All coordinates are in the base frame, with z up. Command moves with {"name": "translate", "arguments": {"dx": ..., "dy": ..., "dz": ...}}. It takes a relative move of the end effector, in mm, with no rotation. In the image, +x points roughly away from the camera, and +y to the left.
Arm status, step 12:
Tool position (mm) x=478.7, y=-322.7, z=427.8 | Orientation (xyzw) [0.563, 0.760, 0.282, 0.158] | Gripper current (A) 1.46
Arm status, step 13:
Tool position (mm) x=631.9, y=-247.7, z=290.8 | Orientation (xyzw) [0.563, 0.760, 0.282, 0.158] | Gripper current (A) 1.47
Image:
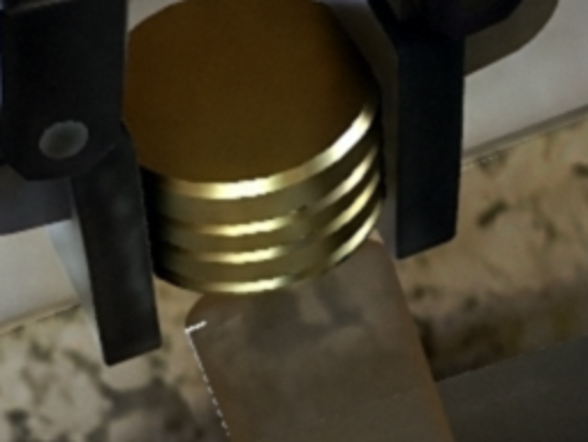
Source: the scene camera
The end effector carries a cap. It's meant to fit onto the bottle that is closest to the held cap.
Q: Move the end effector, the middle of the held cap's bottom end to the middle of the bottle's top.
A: {"name": "translate", "arguments": {"dx": -0.3, "dy": -0.3, "dz": -12.2}}

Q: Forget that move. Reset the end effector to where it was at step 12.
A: {"name": "translate", "arguments": {"dx": -153.2, "dy": -75.0, "dz": 137.0}}

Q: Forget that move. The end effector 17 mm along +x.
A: {"name": "translate", "arguments": {"dx": 17.0, "dy": 0.0, "dz": 0.0}}
